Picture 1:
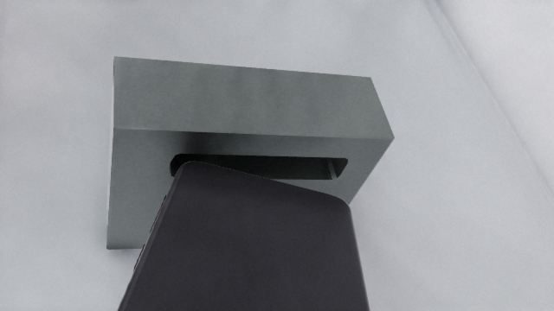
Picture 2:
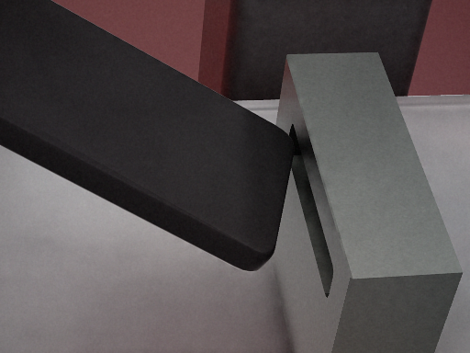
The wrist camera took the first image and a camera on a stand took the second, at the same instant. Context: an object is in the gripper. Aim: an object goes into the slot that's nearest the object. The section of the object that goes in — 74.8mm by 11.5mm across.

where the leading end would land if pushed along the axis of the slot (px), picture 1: (260, 166)
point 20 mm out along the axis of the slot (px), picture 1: (268, 205)
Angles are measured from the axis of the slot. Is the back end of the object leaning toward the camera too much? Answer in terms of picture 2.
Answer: Yes
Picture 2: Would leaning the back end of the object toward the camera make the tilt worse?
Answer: Yes
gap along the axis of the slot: 10.8 mm
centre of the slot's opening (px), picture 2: (308, 205)
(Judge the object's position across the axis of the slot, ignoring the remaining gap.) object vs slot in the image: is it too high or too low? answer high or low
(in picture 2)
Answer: high
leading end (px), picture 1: (264, 187)
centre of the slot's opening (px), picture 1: (261, 167)
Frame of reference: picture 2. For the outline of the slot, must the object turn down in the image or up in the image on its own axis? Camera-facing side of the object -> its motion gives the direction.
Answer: up
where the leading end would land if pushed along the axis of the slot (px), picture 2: (308, 203)
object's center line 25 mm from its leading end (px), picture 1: (261, 218)
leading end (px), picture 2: (280, 205)
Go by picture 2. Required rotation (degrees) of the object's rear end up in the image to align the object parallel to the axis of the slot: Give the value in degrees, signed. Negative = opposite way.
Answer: -30
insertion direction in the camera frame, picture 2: [0.98, -0.04, 0.17]
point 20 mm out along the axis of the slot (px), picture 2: (257, 208)
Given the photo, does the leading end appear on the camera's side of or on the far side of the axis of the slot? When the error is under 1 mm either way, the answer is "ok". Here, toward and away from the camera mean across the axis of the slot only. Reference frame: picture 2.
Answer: ok
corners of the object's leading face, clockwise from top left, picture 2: (297, 143), (276, 257), (262, 273), (284, 159)
